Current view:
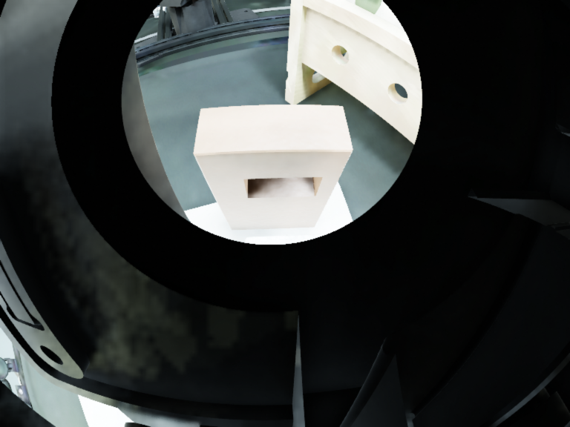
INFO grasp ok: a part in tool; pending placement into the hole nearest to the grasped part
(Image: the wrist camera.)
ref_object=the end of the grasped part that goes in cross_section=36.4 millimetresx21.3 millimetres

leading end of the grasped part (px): (286, 240)
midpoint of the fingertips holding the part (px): (285, 277)
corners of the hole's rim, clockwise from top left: (243, 179), (322, 177), (315, 196), (247, 198)
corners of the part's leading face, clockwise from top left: (244, 236), (328, 232), (321, 243), (250, 247)
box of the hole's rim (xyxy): [243, 177, 322, 198]
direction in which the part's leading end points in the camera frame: [-0.05, -0.94, 0.34]
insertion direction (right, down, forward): [-0.05, -0.94, 0.34]
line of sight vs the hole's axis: 64 degrees
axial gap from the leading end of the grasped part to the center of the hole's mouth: 28.8 mm
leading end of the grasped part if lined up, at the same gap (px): (285, 242)
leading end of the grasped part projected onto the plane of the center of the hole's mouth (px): (283, 185)
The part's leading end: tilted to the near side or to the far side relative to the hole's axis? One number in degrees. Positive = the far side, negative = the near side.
-1
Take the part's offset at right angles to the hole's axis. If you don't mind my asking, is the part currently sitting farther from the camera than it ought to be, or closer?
closer
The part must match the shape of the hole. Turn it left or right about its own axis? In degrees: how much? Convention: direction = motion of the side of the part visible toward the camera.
2 degrees right
